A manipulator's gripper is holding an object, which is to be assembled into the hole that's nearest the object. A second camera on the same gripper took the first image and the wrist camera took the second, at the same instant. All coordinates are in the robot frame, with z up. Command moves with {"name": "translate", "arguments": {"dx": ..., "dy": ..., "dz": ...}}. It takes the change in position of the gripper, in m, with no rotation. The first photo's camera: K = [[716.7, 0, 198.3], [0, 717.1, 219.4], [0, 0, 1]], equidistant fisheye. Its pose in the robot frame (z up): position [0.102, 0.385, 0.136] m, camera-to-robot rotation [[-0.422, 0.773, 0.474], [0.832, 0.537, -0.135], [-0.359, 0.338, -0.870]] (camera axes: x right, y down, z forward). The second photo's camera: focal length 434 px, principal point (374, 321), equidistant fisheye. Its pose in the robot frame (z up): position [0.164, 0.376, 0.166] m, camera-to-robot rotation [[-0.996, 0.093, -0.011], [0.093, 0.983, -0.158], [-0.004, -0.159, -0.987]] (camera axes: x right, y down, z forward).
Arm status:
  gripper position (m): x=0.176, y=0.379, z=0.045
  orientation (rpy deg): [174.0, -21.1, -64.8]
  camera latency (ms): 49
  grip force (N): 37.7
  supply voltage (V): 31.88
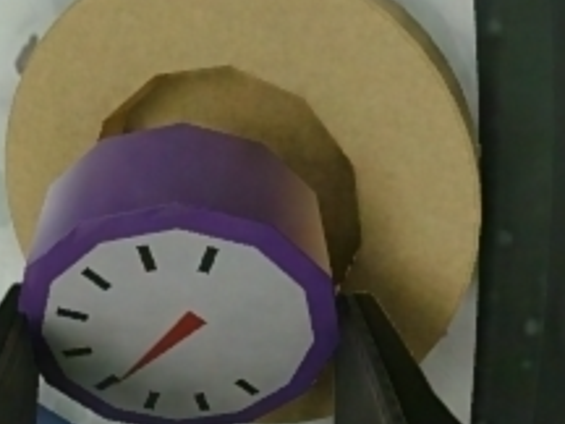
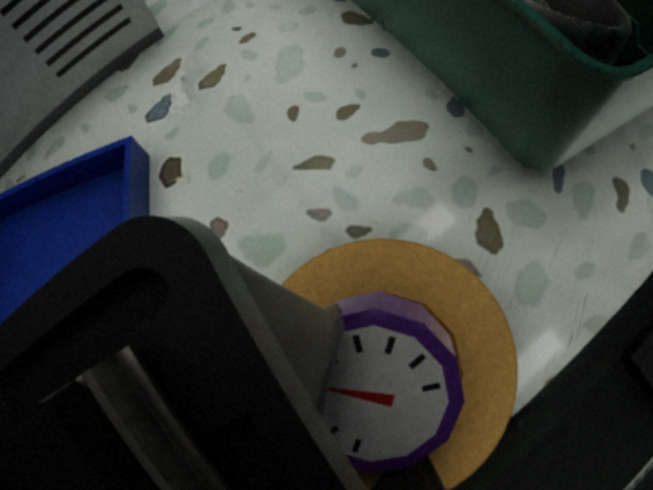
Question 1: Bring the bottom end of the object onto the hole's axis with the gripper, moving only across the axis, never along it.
{"name": "translate", "arguments": {"dx": -0.002, "dy": 0.000, "dz": 0.000}}
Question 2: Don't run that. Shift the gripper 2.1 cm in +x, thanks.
{"name": "translate", "arguments": {"dx": 0.021, "dy": 0.000, "dz": 0.000}}
